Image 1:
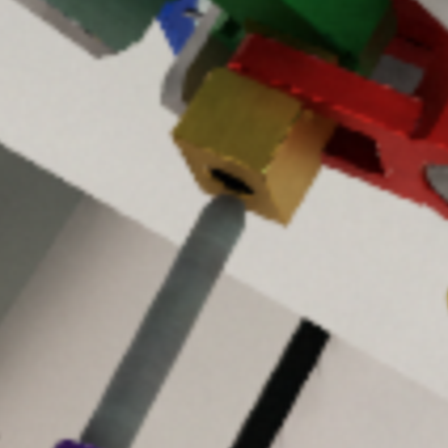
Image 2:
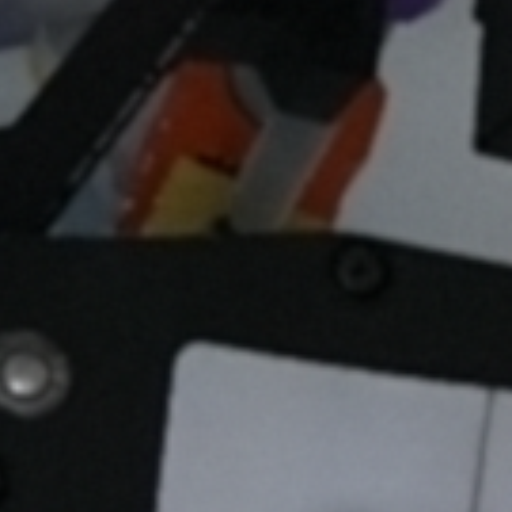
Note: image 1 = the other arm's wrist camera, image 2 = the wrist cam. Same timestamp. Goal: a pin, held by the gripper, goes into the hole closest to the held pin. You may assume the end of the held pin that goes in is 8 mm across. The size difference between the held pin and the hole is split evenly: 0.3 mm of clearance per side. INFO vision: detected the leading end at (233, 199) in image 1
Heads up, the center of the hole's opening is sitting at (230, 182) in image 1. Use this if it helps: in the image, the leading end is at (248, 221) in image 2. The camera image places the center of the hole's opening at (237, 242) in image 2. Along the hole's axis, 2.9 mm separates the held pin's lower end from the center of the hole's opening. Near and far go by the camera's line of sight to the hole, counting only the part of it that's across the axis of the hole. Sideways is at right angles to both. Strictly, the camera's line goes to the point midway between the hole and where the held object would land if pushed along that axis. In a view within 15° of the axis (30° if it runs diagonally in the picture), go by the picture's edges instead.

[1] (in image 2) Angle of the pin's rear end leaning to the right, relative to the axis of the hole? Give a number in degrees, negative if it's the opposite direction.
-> -2
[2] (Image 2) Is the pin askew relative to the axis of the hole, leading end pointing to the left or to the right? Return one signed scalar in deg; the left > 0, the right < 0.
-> -2
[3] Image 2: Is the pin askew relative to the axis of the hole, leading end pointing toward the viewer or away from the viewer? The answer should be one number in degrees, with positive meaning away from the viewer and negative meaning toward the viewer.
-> -3
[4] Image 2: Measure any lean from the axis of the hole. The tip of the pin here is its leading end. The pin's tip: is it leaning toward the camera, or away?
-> toward
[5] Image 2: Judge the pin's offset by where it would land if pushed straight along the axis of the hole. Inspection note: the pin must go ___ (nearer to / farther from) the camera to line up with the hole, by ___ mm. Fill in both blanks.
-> Nearer to, 2.0 mm
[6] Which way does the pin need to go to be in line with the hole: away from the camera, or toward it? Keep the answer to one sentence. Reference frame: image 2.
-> It needs to go toward the camera.
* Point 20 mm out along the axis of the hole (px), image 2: (281, 173)
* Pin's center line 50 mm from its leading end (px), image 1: (105, 443)
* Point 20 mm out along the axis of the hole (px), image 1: (175, 273)
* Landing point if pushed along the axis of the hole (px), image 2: (242, 231)
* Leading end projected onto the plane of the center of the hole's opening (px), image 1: (240, 187)
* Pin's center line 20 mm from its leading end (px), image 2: (293, 140)
